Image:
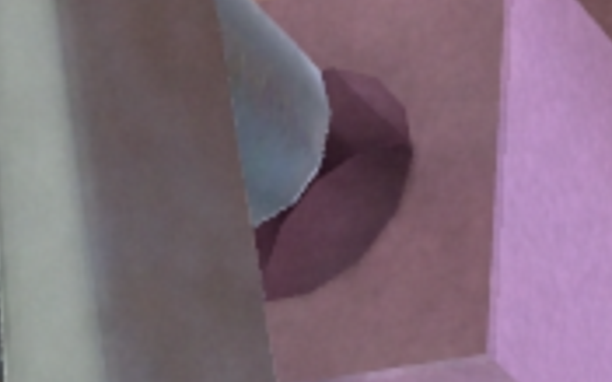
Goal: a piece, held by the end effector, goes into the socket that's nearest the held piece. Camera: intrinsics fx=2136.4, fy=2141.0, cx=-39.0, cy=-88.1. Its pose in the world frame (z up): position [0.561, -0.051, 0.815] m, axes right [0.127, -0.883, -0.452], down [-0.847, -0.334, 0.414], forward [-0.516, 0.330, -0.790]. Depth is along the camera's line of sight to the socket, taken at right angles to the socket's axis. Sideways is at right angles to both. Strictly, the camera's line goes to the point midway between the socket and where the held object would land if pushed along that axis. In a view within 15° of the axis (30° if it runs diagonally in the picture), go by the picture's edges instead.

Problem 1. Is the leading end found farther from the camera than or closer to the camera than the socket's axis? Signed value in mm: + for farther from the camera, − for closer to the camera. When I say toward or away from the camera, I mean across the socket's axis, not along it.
-0.5

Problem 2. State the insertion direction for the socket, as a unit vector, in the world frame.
[-0.68, -0.56, -0.48]

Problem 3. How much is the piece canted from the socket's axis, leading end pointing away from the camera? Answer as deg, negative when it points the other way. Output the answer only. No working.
15

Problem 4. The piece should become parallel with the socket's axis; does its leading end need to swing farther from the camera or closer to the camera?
closer

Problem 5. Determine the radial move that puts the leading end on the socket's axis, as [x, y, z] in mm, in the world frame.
[0.2, 0.2, -0.6]

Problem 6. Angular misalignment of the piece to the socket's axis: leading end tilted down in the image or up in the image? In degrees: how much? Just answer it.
2° up
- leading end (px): (244, 142)
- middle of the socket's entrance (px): (294, 182)
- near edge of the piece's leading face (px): (308, 200)
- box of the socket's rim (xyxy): [184, 68, 413, 302]
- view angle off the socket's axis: 46°
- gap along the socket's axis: 7.9 mm
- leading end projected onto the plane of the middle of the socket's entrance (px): (294, 188)
